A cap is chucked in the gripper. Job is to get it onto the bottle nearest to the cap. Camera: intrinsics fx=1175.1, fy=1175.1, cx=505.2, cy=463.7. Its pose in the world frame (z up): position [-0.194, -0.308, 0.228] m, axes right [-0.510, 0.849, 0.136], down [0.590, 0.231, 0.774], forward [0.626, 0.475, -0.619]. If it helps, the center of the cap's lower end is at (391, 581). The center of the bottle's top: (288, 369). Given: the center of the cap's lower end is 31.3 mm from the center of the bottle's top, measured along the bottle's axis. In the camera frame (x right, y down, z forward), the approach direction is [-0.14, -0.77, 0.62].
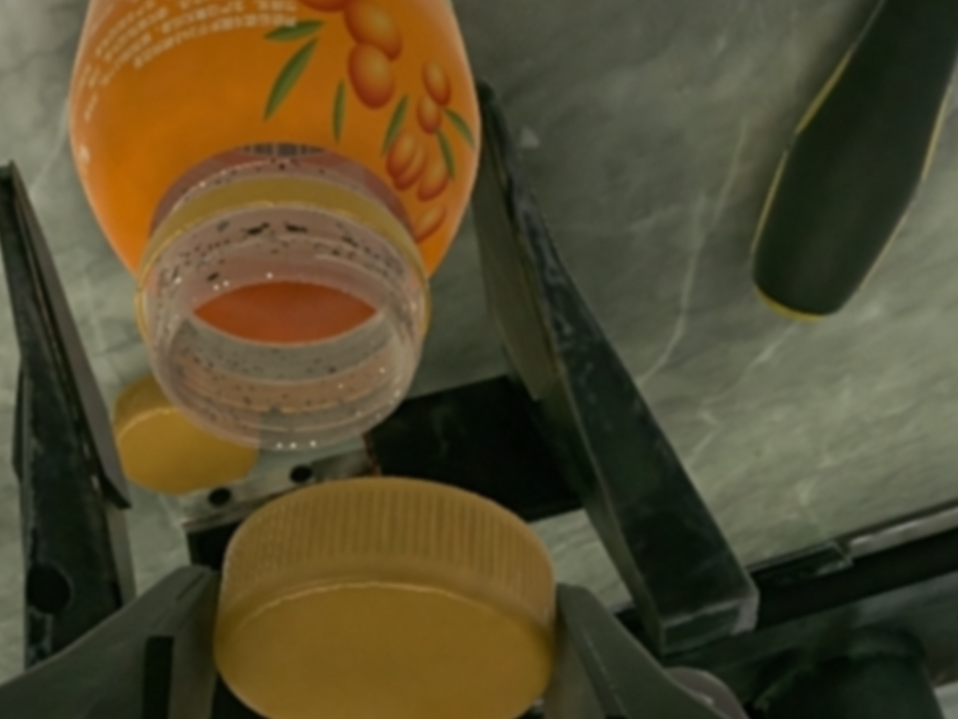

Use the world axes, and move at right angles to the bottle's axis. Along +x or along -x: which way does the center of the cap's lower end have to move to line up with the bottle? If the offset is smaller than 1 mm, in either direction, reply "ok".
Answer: ok
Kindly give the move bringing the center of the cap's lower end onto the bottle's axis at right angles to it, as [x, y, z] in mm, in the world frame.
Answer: [-0.1, -12.9, 0.0]
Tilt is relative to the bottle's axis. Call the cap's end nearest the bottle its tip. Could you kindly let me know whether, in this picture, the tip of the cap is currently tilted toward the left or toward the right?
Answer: The tip is tilted toward the right.
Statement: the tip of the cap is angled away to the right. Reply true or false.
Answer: true
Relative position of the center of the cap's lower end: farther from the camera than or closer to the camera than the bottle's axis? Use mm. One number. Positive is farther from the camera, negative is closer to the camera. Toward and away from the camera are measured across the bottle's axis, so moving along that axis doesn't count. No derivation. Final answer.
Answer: 6
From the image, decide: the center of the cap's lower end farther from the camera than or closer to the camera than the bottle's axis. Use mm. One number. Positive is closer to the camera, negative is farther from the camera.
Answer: -6
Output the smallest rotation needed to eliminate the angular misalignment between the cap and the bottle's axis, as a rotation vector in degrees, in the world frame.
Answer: [-8, -2, 0]
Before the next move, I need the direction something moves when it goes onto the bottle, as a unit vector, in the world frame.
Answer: [0.00, 0.00, -1.00]
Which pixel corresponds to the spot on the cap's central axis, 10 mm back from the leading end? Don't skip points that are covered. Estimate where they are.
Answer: (386, 651)
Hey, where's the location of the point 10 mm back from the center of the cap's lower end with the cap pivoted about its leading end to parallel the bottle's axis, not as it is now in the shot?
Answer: (397, 652)
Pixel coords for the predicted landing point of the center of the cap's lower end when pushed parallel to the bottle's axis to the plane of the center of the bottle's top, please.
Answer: (374, 394)
